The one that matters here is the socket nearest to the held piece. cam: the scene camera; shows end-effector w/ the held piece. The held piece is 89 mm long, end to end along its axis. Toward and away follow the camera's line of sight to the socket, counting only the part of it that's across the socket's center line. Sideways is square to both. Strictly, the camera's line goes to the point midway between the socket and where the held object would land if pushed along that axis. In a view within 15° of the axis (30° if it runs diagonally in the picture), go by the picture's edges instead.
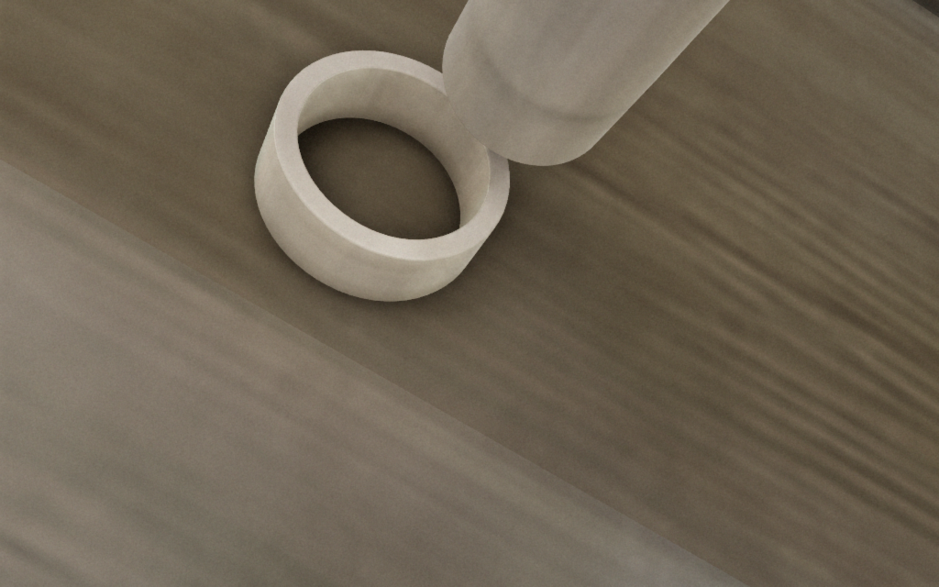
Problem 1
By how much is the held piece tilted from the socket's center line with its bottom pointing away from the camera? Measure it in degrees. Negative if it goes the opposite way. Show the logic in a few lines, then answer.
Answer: If it were straight, the held piece would be seen about 47° from end-on
It's seen about 36° from end-on
Its rear end leans 47 - 36 = 11° toward the camera, so its bottom points away from the camera
Answer: 11

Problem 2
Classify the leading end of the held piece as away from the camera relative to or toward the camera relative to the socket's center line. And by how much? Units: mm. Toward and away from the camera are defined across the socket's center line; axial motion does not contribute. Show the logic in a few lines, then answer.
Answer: Bottom at (527, 83), socket at (396, 150)
Gap along the axis ≈ 13.1 mm
Pushed straight in, it lands at (495, 130)
Its miss has a component of 69.4 px away from the camera
Scale that way ≈ 4.48 px/mm
Offset = 69.4 / 4.48 = 15.5 mm
Answer: 15.5 mm away

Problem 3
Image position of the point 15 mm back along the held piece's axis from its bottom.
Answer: (563, 34)

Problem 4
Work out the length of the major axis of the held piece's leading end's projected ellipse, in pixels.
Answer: 183

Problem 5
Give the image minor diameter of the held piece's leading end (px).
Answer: 150

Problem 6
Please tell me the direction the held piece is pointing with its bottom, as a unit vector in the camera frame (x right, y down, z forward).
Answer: [-0.31, 0.31, 0.90]

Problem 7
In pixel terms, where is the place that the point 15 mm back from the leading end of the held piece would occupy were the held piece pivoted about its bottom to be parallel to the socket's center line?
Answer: (568, 21)

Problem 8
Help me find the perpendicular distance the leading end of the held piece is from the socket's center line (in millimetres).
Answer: 19.7
